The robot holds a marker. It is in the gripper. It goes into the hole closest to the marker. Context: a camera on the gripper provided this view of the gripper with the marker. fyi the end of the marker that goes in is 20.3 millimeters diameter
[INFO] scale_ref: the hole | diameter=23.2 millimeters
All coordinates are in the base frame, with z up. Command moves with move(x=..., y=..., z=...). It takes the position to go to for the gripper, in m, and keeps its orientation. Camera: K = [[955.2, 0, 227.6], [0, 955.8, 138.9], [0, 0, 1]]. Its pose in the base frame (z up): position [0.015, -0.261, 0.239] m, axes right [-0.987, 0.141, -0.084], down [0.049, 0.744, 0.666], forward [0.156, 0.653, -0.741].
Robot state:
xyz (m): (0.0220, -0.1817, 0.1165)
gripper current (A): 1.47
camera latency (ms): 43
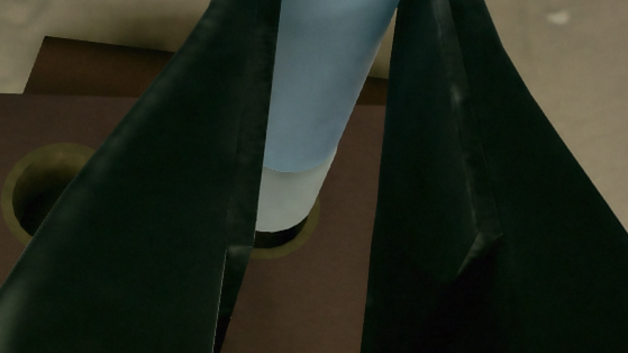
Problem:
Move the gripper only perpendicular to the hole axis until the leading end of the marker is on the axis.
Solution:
move(x=0.0189, y=-0.1845, z=0.1072)
